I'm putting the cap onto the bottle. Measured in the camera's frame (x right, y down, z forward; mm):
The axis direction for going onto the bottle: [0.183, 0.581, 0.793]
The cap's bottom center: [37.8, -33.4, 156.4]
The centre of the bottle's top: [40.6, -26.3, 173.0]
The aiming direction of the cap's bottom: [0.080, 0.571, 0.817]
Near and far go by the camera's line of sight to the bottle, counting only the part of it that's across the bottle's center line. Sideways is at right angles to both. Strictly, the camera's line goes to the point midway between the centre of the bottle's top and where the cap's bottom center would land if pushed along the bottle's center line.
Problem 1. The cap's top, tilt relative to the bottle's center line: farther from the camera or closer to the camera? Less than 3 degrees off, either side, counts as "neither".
neither
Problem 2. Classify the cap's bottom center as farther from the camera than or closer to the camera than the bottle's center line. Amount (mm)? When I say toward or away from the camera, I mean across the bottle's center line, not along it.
4.0 mm closer
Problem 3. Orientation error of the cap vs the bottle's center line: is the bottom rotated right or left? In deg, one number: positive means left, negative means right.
6
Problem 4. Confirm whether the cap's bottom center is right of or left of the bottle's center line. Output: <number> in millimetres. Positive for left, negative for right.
-1.0
